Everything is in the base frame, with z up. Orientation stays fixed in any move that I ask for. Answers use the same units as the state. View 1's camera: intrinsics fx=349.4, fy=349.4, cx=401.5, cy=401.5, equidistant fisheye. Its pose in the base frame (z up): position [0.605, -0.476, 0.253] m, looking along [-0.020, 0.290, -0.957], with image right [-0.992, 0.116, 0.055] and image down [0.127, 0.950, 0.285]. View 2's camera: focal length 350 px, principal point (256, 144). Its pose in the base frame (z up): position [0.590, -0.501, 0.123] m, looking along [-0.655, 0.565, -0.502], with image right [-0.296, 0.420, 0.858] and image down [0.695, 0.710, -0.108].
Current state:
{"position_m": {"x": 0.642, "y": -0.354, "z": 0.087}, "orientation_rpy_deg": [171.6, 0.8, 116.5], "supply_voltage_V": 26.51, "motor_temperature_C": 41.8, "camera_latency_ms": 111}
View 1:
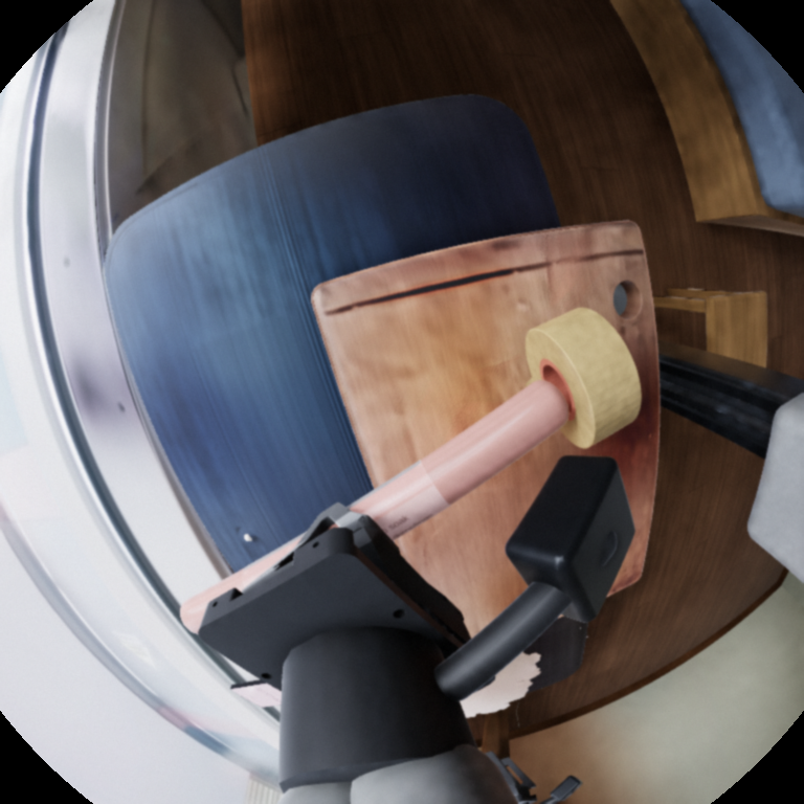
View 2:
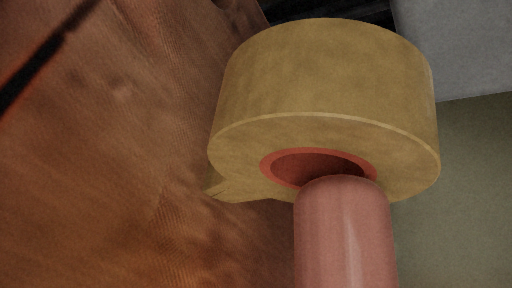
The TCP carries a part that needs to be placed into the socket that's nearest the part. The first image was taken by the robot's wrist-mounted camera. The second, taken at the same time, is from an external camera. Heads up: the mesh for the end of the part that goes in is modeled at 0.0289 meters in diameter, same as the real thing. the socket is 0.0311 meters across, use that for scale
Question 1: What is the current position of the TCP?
{"x": 0.642, "y": -0.354, "z": 0.087}
